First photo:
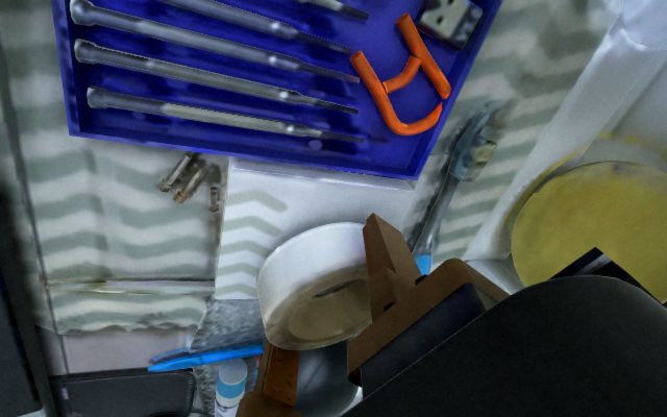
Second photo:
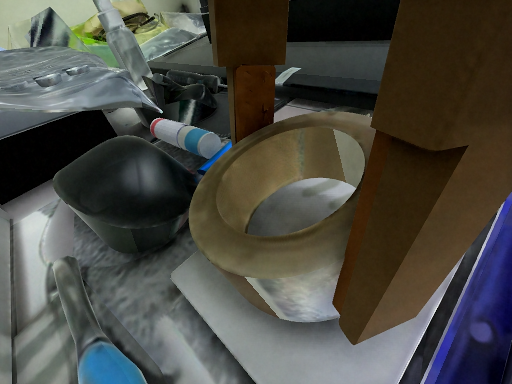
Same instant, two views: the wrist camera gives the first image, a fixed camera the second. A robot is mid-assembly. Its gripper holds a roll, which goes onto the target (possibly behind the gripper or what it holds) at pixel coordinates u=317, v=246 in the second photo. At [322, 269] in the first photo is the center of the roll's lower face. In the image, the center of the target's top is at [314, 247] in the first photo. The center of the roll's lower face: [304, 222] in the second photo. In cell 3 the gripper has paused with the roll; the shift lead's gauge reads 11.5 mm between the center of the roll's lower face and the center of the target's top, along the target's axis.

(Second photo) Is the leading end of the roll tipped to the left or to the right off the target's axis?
Right

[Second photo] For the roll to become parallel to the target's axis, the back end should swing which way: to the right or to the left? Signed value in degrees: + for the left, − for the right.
-10

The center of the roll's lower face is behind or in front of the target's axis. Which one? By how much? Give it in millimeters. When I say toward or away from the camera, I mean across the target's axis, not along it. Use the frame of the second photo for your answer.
Behind, 0.3 mm

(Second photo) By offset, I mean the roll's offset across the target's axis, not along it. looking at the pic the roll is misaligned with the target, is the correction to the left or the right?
to the right

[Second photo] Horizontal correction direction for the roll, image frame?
right
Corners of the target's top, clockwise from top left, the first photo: [229, 167], [418, 191], [368, 298], [213, 300]
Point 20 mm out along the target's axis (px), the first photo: [325, 281]
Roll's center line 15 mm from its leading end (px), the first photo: [335, 301]
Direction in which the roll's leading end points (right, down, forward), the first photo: [-0.33, -0.66, 0.67]
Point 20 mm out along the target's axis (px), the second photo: [311, 200]
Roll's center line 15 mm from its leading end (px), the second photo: [288, 184]
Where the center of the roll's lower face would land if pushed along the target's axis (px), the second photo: [308, 246]
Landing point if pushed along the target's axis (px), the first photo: [316, 251]
